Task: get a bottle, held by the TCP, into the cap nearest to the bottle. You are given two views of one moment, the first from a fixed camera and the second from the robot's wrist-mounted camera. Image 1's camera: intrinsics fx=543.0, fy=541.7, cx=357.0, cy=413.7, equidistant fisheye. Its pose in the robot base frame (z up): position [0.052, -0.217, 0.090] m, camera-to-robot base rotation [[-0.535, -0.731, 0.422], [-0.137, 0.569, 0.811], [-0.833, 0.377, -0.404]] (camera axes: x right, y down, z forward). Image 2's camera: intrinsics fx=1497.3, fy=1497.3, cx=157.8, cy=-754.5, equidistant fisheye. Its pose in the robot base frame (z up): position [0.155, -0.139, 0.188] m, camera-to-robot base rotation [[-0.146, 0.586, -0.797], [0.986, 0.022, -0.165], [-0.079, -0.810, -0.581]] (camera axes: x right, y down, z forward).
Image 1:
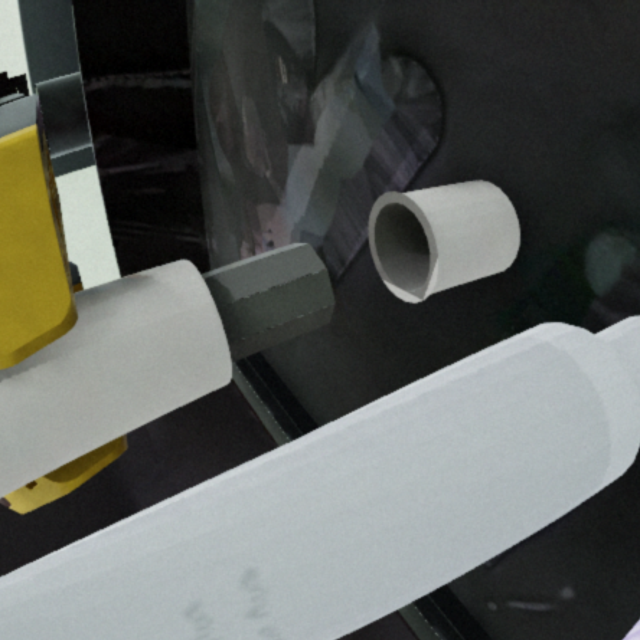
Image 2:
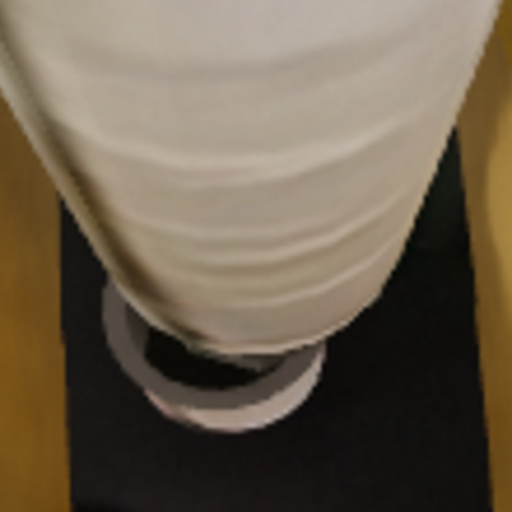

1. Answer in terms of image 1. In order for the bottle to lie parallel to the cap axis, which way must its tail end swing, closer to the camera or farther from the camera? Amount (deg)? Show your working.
If it were straight, the bottle would be seen about 66° from end-on
It's seen about 66° from end-on
Its tail end leans 66 - 66 = 0°
So: 0°

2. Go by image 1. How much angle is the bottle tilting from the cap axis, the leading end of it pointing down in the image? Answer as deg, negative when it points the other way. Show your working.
Leading end at (312,282)
50 mm back along its center line: (62,378)
If it were straight, that would be at (60,374)
The difference has a component of 4.1 px down in the image
At about 5.79 px/mm, that's 4.1 / 5.79 = 0.7 mm
Its tail end leans asin(0.7 / 50) = 1° that way, so its leading end points up in the image
So: -1

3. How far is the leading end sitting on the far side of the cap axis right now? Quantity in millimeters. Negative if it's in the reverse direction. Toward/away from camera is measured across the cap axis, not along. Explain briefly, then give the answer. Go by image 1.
Image 1: leading end at (312,282), cap at (401,247)
Image 2: leading end at (252,284), cap at (217,307)
Let g be the gap along the axis, d the offset away from image 1's camera, and s the offset downward in image 1
s ≈ 1.7 mm
In image 1 it looks 18.4 mm out along the axis: 0.83 g + 0.56 d - 0.01 s = 18.4
In image 2 it looks 1.5 mm out along the axis: 0.24 g - 0.86 d + 0.45 s = 1.5
Solving: g = 19.2 mm, d = 4.5 mm
So: 4.5
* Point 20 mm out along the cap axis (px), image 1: (315,272)
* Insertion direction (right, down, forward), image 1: [0.83, -0.38, 0.40]
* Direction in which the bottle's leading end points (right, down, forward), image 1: [0.83, -0.39, 0.39]
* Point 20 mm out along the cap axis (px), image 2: (206,259)
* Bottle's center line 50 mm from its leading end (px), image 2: (244,94)
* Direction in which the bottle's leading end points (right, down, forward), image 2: [0.06, 0.81, 0.58]
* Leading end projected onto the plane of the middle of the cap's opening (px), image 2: (257,328)
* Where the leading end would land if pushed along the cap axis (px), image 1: (391,258)

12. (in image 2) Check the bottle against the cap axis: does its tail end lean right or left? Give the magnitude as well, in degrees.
Right, 1°
